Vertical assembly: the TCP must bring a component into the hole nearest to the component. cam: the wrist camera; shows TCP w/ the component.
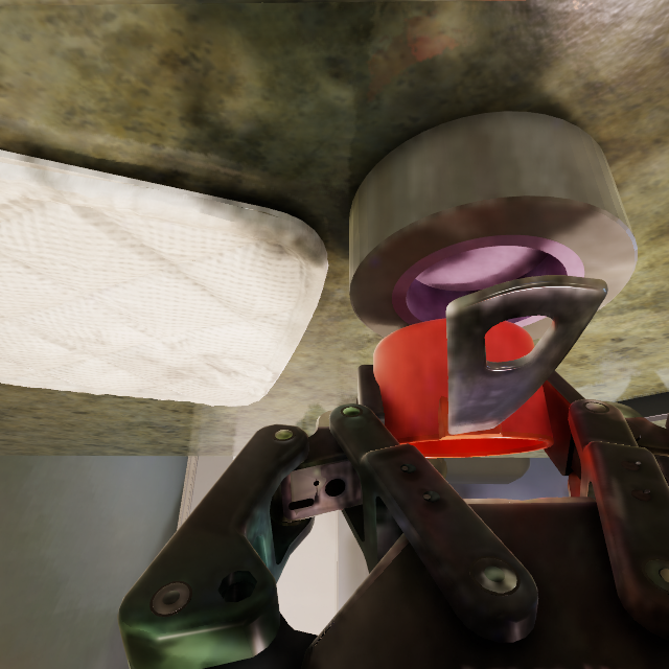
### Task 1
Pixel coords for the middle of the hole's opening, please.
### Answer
[483, 294]
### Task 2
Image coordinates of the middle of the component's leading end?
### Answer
[449, 341]
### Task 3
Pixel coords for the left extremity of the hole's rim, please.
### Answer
[407, 305]
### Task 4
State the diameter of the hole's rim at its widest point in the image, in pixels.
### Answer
163
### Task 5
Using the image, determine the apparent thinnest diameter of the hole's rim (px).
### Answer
81
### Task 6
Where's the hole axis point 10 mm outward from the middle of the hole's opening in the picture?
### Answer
[487, 319]
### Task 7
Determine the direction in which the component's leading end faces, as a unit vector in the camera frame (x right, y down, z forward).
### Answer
[-0.01, -0.94, 0.34]
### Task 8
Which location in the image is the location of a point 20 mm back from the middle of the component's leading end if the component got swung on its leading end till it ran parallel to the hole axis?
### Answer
[455, 398]
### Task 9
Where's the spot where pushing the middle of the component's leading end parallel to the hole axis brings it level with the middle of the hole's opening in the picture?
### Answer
[444, 298]
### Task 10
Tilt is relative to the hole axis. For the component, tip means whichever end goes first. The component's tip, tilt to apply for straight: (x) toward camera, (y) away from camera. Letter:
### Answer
y
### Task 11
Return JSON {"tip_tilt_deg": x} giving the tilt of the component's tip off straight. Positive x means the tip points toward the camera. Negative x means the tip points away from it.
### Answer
{"tip_tilt_deg": 8}
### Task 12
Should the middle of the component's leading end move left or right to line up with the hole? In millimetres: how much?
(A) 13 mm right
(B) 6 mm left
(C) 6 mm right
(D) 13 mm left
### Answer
A
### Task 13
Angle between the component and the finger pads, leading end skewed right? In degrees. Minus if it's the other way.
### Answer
0
